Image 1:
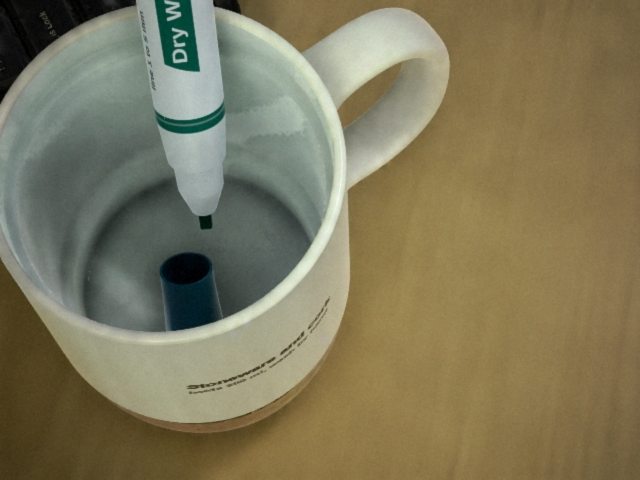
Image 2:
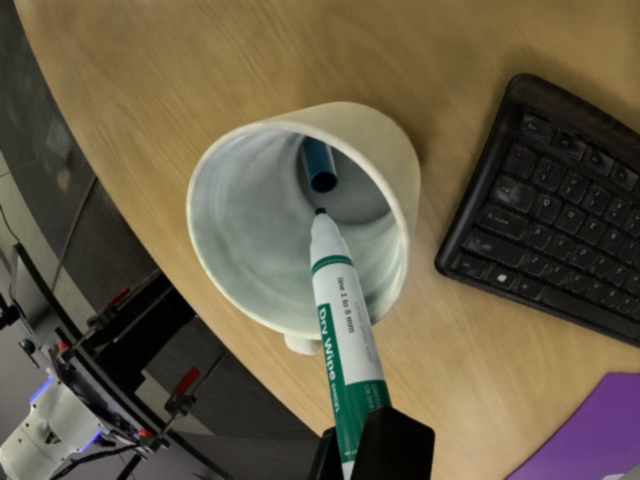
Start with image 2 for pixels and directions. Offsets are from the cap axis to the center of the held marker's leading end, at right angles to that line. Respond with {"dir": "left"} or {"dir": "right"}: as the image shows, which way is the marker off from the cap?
{"dir": "left"}

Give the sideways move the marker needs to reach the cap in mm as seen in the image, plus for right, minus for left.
+4.3 mm

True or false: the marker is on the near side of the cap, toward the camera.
False

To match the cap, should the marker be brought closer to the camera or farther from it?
Closer

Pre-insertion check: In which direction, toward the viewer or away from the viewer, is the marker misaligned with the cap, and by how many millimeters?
Away from the viewer, 5.8 mm
